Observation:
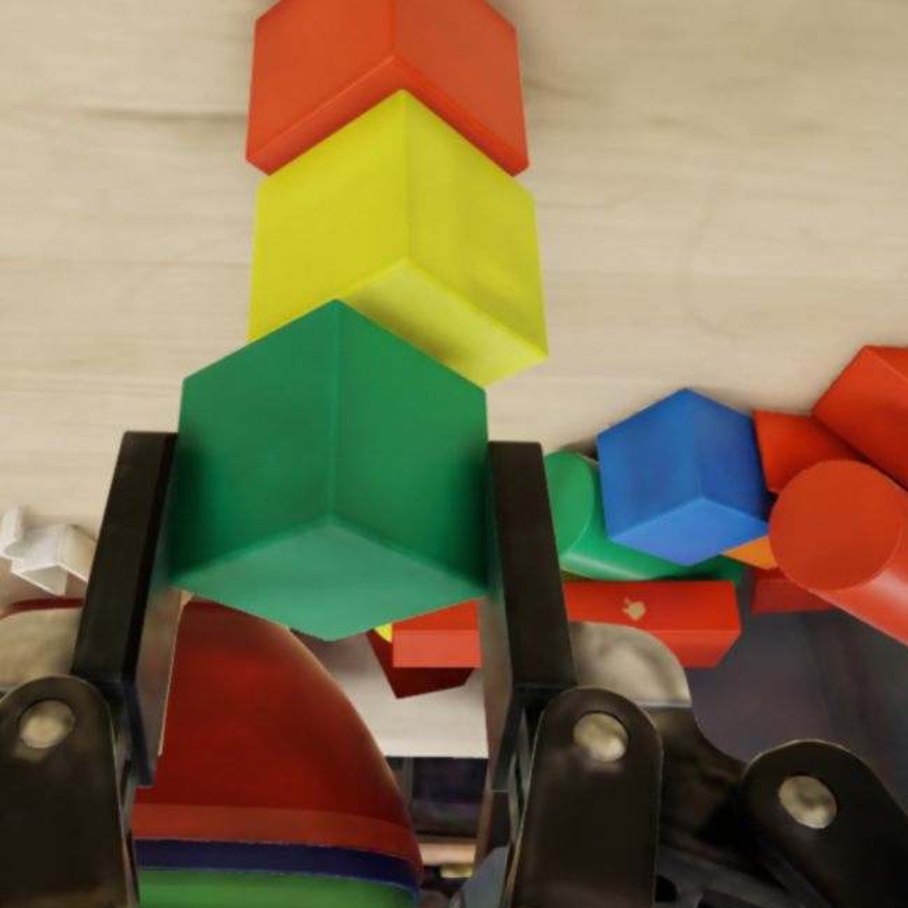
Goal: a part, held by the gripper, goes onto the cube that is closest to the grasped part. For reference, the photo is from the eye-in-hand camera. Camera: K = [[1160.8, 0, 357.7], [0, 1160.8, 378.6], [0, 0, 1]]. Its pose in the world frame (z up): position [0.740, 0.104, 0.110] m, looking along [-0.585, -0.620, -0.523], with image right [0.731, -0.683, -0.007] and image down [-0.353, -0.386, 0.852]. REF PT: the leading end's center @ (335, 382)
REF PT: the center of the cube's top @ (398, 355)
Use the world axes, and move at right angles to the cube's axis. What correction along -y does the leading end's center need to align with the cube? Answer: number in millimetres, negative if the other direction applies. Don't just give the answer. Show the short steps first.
Move right ≈ 8.5 mm, along [0.73, -0.68, 0.00]
Move to the far side ≈ -2.2 mm, along [-0.68, -0.73, 0.00]
y: 8.5 × -0.68 + -2.2 × -0.73 = -4.2 mm
Answer: 4.2

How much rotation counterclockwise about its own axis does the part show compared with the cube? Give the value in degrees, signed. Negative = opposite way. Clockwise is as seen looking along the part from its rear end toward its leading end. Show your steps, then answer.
Across its leading end, its midline runs from (261, 417) to (417, 343)
Matched to the cube, that would run from (261, 417) to (417, 343)
So it's rolled about 0°
Answer: 0

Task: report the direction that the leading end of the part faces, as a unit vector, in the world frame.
[0.01, 0.00, -1.00]

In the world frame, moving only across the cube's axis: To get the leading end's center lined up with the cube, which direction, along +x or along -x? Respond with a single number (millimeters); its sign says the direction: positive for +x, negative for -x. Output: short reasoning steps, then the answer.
Move right ≈ 8.5 mm, along [0.73, -0.68, 0.00]
Move to the far side ≈ -2.2 mm, along [-0.68, -0.73, 0.00]
x: 8.5 × 0.73 + -2.2 × -0.68 = 7.7 mm
Answer: 7.7

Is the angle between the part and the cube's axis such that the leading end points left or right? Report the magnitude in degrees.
0 deg

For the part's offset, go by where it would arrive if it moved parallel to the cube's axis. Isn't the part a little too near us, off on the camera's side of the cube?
No

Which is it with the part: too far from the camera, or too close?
Too far from the camera, 2.2 mm.

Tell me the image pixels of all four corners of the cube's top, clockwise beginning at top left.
(242, 349), (405, 260), (553, 361), (393, 430)

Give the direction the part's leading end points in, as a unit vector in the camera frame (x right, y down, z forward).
[0.01, -0.86, 0.52]

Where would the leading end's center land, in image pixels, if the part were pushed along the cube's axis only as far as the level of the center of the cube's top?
(335, 363)

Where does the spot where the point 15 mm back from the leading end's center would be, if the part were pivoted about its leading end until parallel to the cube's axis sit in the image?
(333, 483)

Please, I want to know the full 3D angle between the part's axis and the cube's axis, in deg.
1
